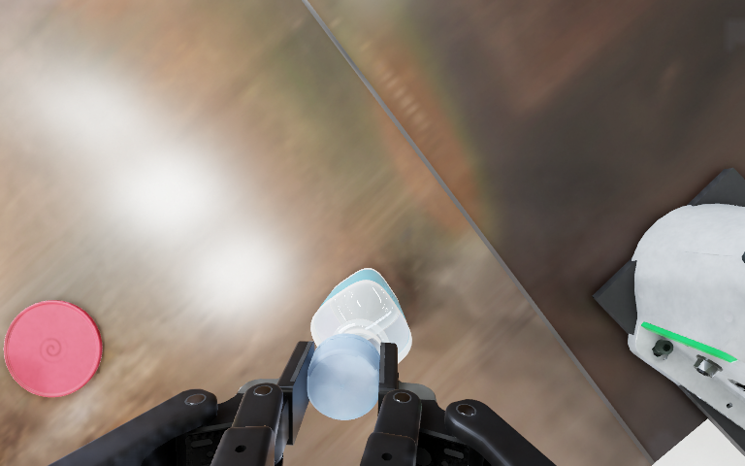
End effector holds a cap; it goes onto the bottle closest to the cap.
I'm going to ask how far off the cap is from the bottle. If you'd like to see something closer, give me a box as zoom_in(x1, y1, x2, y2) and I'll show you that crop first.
zoom_in(280, 280, 430, 430)
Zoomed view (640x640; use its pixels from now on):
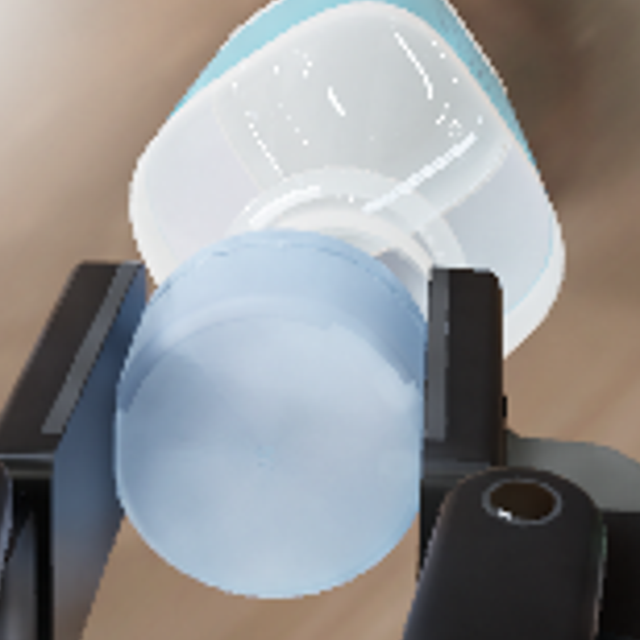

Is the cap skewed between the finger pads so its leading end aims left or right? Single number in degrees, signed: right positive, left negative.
-1

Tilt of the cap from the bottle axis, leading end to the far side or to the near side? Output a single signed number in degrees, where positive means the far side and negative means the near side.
-9

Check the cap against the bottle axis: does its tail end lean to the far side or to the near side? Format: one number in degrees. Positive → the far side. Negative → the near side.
9

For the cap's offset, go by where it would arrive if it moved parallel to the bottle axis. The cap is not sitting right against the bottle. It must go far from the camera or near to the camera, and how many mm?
Far from the camera, by 2 mm.

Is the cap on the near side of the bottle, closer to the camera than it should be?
Yes

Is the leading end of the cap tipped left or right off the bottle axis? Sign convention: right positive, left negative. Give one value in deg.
0

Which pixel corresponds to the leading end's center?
(284, 369)

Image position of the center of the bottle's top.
(334, 344)

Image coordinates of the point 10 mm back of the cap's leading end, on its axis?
(274, 421)

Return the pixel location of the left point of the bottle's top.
(215, 326)

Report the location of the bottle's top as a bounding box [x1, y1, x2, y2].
[214, 225, 453, 463]

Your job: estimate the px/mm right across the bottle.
8.9

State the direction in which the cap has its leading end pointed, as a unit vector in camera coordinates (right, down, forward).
[0.03, -0.15, 0.99]

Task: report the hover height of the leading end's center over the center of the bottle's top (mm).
17

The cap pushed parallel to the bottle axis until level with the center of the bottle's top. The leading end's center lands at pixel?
(295, 316)

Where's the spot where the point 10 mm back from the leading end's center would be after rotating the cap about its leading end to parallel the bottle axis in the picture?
(277, 406)
